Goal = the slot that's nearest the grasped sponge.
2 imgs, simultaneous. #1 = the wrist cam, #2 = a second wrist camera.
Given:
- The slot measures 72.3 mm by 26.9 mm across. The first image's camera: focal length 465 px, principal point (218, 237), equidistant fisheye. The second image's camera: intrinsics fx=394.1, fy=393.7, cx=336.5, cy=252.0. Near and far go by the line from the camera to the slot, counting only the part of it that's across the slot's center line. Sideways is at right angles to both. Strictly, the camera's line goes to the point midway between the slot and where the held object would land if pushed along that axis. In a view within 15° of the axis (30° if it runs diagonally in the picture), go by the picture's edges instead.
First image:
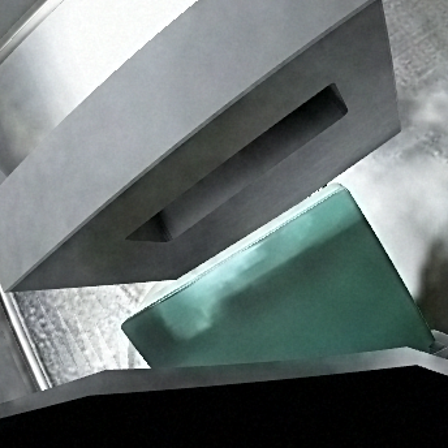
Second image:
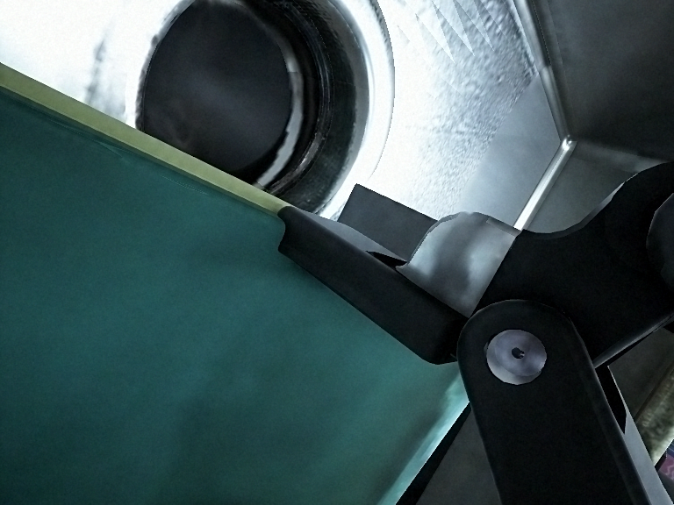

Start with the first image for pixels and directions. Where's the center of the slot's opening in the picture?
(239, 172)

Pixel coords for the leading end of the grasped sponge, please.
(229, 249)

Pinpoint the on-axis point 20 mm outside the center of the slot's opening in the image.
(275, 231)

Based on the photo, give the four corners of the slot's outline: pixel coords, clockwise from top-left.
(123, 239), (334, 81), (349, 112), (169, 242)

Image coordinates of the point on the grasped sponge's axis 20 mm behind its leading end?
(268, 307)

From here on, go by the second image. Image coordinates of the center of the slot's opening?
(419, 417)

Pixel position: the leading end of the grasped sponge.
(423, 401)

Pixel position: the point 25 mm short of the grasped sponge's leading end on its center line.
(365, 388)

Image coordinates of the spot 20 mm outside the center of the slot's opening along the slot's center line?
(391, 427)

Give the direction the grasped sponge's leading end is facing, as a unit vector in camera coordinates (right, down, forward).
[0.77, 0.34, 0.54]

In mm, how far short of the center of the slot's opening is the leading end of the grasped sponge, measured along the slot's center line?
17.9 mm

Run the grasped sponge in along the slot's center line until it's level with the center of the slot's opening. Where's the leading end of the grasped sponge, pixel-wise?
(445, 394)

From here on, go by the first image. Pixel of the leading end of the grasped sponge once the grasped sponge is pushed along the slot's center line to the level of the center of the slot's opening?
(198, 197)

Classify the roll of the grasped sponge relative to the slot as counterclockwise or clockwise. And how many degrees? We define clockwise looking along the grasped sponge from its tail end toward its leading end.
4° clockwise

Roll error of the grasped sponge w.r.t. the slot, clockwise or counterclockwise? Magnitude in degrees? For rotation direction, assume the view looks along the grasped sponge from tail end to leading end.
4° clockwise

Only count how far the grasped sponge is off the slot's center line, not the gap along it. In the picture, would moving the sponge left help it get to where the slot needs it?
No

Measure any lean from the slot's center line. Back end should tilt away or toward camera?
toward

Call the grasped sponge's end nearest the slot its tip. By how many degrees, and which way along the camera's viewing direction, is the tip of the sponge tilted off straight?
20° toward the camera

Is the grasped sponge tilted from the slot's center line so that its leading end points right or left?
left

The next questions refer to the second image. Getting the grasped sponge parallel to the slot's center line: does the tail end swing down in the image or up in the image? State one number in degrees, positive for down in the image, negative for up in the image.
17

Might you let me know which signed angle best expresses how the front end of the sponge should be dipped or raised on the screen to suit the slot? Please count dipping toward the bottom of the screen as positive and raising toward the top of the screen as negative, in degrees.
-17°

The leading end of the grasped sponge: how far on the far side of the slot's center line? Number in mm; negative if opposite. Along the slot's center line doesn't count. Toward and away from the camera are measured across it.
-12.9

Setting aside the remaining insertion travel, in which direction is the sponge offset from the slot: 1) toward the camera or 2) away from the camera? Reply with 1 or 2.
1
